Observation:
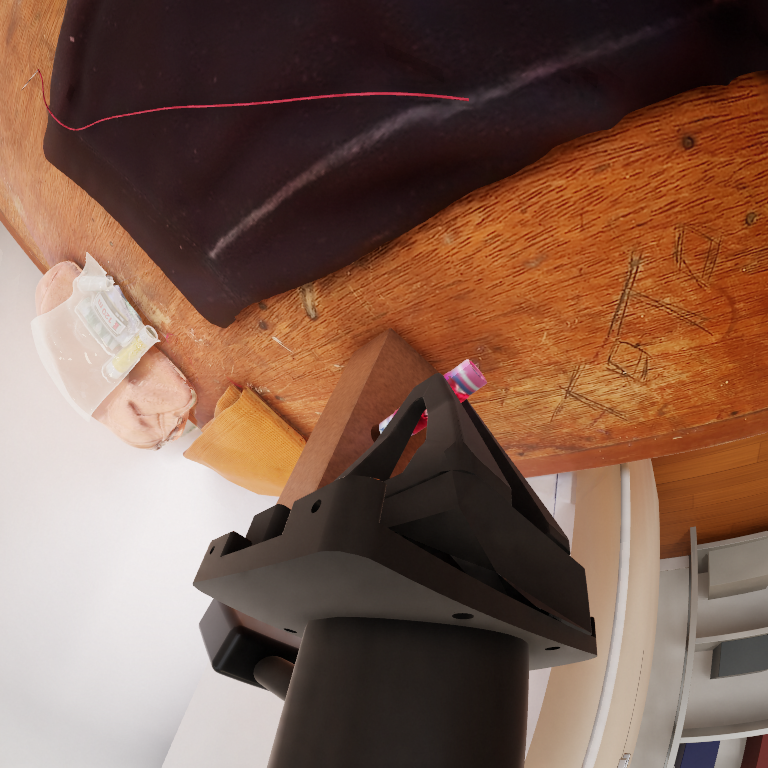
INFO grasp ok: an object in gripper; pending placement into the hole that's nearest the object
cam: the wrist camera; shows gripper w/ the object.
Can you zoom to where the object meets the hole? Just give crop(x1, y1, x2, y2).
crop(350, 350, 520, 520)
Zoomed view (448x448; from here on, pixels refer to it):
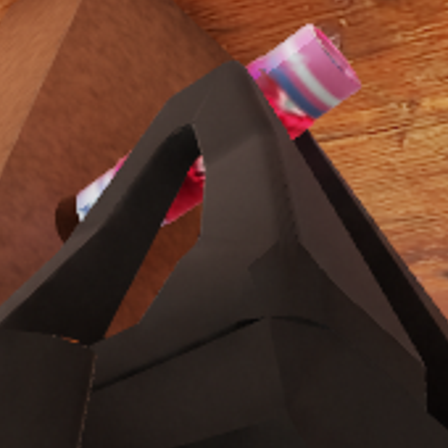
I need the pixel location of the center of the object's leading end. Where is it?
(100, 222)
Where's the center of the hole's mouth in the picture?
(89, 230)
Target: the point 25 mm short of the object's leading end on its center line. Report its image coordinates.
(212, 143)
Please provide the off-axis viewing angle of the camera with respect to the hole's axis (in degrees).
41.9
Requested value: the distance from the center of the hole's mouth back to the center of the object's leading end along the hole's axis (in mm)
4.1
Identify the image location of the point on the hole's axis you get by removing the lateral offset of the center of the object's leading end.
(104, 224)
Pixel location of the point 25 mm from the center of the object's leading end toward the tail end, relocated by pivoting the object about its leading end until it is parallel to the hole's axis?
(205, 183)
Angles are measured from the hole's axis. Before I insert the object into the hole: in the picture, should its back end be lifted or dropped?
Dropped
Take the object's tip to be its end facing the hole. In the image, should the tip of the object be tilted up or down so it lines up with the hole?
up
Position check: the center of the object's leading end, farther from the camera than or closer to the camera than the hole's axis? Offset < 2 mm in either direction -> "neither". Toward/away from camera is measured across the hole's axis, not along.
neither
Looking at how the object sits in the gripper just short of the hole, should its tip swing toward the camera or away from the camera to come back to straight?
Its tip should swing 16.2° away from the camera.
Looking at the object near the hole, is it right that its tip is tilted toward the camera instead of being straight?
Yes
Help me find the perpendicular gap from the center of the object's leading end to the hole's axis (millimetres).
0.8
